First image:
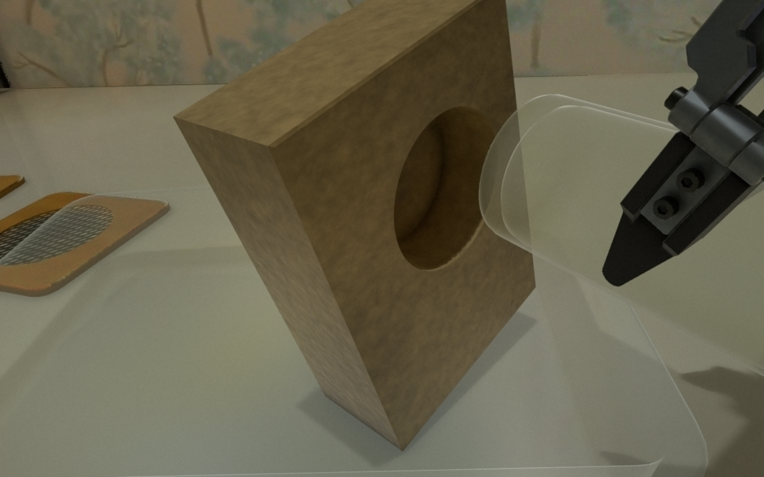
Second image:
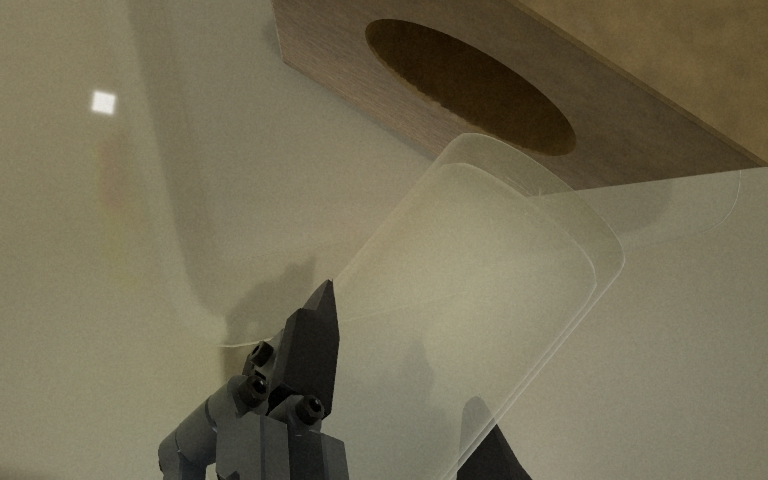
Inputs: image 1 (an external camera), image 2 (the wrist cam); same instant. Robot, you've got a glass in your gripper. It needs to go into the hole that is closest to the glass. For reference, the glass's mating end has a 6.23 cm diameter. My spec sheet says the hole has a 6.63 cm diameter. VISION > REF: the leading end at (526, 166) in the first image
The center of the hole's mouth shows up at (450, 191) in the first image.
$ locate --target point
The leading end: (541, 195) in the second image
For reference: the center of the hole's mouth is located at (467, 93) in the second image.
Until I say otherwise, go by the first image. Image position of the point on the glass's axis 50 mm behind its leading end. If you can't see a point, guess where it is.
(636, 209)

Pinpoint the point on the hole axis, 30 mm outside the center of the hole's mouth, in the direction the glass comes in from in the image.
(517, 211)

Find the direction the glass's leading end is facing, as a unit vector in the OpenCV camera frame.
[-0.61, -0.40, 0.69]

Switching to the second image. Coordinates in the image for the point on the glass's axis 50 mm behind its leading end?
(434, 324)

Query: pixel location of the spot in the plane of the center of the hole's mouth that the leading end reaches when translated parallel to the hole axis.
(561, 161)

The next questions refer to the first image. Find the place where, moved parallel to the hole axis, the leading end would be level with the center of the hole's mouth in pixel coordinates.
(502, 160)

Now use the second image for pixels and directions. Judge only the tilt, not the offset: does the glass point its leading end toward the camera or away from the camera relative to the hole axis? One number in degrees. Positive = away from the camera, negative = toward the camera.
+1

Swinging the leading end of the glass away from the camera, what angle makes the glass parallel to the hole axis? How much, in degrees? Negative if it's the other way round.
-1

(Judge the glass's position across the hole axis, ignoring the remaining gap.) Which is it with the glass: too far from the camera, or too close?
Too far from the camera, 15 mm.

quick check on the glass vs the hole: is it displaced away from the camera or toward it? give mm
away from the camera, 15 mm

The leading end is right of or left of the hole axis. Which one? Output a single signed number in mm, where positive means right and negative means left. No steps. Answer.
+33

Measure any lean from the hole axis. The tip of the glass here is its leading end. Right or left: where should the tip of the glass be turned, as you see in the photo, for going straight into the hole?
left

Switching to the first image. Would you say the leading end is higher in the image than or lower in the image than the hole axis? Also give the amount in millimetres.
Higher, 18 mm

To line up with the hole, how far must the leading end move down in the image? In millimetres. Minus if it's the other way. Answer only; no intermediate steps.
+18
